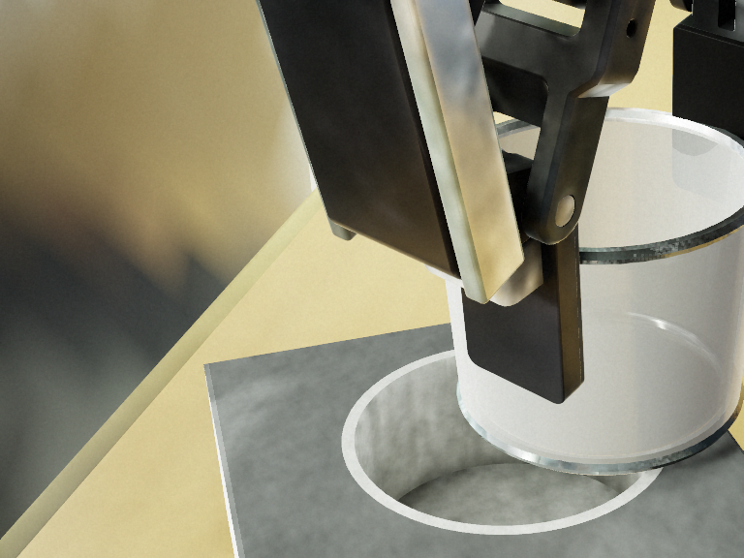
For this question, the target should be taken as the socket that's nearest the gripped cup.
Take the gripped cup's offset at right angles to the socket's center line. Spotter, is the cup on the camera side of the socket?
No

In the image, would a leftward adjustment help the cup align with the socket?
Yes

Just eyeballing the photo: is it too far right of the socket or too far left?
It's too far right.
